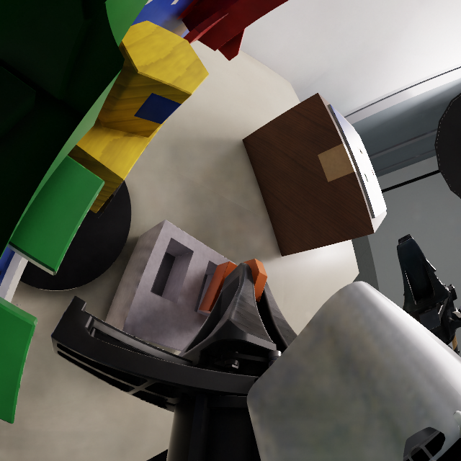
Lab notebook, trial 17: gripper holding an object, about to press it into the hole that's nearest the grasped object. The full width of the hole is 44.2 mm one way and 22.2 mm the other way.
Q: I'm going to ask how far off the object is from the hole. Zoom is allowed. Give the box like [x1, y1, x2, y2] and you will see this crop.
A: [170, 210, 330, 370]
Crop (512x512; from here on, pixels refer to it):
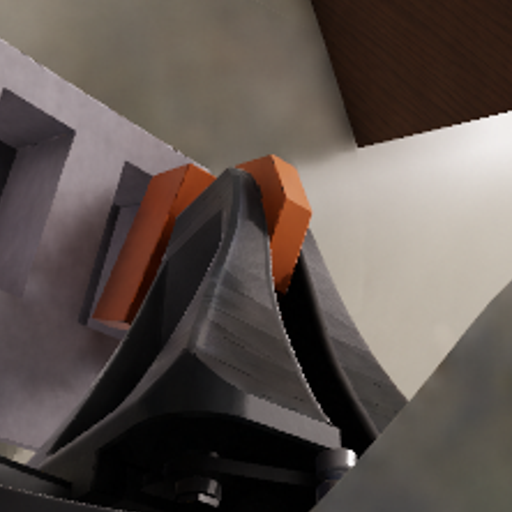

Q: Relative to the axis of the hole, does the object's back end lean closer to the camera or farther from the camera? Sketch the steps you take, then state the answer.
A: Leading end at (152, 260)
50 mm back along its center line: (259, 248)
If it were straight, that would be at (309, 243)
The difference has a component of 43.1 px closer to the camera
At about 3.26 px/mm, that's 43.1 / 3.26 = 13.2 mm
Its back end leans asin(13.2 / 50) = 15° that way, so its leading end points farther from the camera
=> Closer

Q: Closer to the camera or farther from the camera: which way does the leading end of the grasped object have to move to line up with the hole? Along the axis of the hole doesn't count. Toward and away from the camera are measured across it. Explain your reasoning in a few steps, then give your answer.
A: Leading end at (152, 260), hole at (135, 255)
Gap along the axis ≈ 4.8 mm
Pushed straight in, it lands at (141, 261)
Its miss has a component of 5.0 px farther from the camera
Scale that way ≈ 3.06 px/mm
Offset = 5.0 / 3.06 = 1.6 mm
=> Closer

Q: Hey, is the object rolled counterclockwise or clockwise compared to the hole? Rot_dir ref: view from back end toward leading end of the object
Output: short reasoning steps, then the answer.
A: Across its leading end, its midline runs from (122, 332) to (181, 191)
Matched to the hole, that would run from (128, 335) to (176, 188)
So it's rolled about 5° clockwise
=> Clockwise
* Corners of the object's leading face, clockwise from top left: (152, 175), (209, 206), (153, 346), (90, 318)
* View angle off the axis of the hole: 38°
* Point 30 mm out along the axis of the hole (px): (217, 246)
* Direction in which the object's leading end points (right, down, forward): [-0.46, 0.28, 0.85]
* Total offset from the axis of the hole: 2.4 mm
